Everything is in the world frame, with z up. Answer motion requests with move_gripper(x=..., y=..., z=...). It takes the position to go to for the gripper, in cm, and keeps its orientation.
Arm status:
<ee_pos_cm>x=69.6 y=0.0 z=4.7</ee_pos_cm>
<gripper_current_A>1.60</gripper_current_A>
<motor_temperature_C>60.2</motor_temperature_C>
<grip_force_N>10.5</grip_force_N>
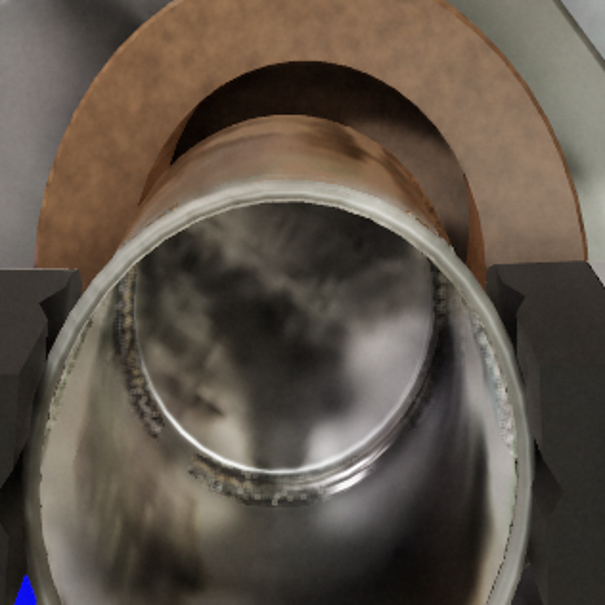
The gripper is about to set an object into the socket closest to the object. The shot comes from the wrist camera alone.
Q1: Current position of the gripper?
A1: x=69.6 y=0.0 z=4.7
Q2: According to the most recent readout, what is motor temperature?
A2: 60.2 C
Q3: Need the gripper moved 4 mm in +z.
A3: move_gripper(x=69.6, y=0.0, z=5.1)
